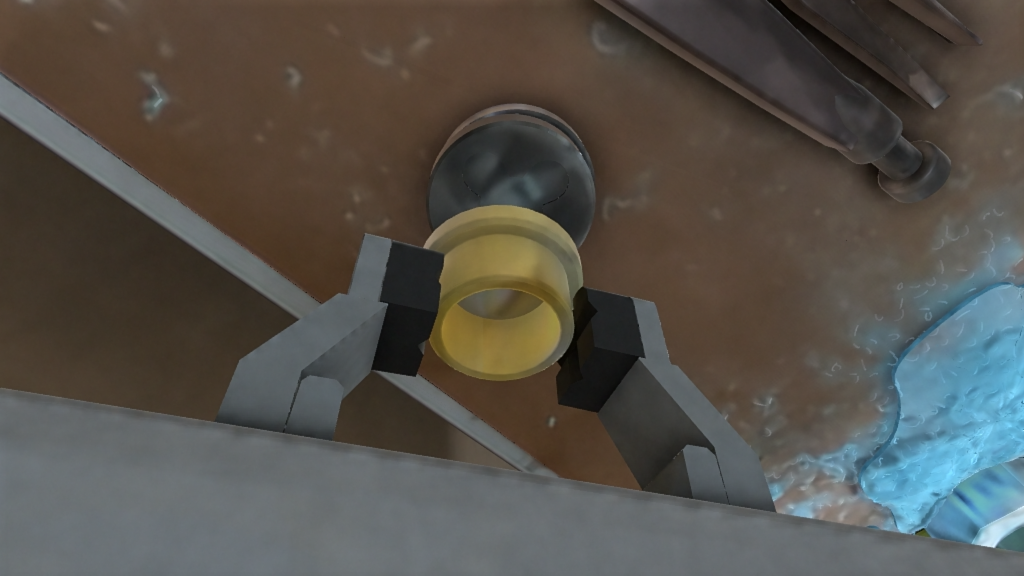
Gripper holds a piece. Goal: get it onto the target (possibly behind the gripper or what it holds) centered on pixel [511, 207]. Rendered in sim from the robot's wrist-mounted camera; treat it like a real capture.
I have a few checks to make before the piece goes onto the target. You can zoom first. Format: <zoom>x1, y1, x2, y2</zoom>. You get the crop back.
<zoom>330, 20, 770, 460</zoom>
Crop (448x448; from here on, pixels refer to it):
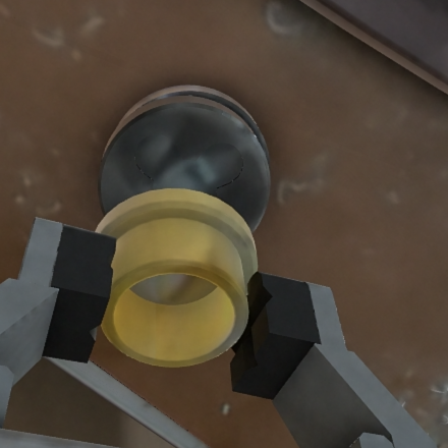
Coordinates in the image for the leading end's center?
(172, 258)
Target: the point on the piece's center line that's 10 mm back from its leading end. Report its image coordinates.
(173, 291)
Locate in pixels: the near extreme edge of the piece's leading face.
(163, 188)
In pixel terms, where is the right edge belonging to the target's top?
(271, 181)
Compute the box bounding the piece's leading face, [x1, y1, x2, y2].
[89, 188, 255, 317]
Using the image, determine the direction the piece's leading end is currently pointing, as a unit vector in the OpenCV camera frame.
[-0.03, -0.64, 0.77]
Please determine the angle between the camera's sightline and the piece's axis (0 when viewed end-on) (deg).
39°
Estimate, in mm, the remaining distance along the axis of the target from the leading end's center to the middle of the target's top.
54.7 mm
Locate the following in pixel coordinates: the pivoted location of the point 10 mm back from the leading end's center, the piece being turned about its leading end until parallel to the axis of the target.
(174, 282)
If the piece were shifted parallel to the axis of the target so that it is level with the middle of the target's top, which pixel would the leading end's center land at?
(166, 173)
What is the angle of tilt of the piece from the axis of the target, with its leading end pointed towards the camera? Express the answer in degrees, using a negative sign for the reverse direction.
12
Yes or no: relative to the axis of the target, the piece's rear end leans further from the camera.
Yes
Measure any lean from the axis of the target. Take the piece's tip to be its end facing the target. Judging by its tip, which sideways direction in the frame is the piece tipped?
Right
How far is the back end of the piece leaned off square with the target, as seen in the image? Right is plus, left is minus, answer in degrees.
-2°
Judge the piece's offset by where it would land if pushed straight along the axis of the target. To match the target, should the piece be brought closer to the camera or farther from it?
Farther
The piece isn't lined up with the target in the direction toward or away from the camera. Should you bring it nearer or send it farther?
Farther
